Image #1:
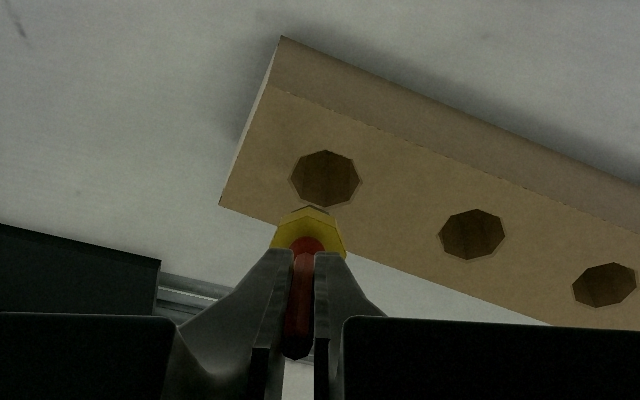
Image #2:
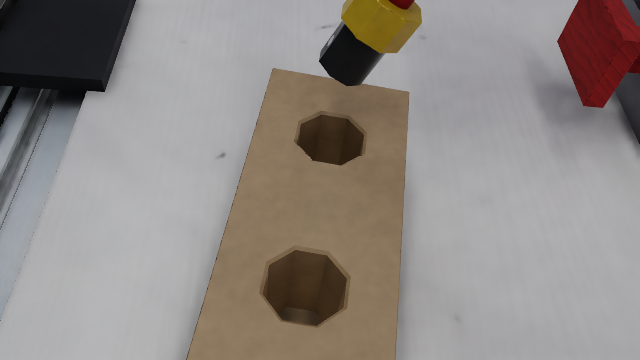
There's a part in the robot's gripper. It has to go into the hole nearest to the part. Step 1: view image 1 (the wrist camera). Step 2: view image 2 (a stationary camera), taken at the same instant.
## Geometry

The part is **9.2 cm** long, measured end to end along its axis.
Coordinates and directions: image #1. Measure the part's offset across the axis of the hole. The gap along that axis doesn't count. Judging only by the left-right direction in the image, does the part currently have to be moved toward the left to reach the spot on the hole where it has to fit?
No

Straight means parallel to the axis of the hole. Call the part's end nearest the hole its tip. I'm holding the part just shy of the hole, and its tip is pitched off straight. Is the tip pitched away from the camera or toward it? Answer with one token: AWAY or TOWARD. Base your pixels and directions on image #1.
AWAY

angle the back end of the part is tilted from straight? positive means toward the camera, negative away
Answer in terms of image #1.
+26°
